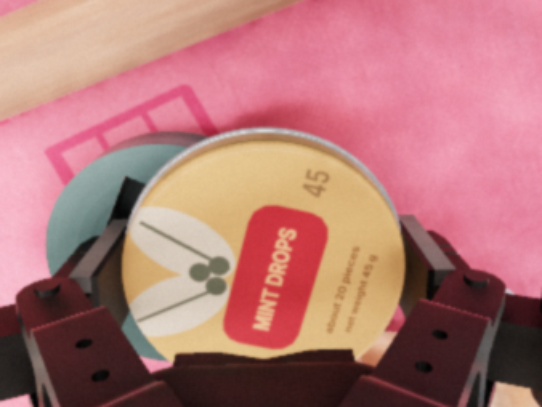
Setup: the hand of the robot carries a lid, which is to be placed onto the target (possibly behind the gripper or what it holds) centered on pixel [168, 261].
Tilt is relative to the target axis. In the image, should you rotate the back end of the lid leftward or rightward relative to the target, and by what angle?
Leftward, 3°

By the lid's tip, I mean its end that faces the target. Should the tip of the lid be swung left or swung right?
It should be swung right.

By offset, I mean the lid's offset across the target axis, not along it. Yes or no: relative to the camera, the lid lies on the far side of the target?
No

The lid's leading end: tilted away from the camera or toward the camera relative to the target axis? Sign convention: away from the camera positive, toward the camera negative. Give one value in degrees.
2

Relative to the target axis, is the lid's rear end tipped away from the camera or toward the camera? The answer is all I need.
Toward

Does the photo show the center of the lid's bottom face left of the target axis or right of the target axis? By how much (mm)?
26.7 mm right

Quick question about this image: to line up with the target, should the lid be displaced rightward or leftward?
It should be displaced leftward.

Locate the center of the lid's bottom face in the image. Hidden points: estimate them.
(265, 260)

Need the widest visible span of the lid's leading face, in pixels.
278

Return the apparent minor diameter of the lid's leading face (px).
247

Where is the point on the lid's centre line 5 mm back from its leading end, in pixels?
(265, 270)

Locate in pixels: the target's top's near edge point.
(196, 148)

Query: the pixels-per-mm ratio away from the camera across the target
2.9

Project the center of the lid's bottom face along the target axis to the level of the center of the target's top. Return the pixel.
(266, 247)

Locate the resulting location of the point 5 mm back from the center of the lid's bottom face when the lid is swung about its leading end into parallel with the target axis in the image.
(264, 270)
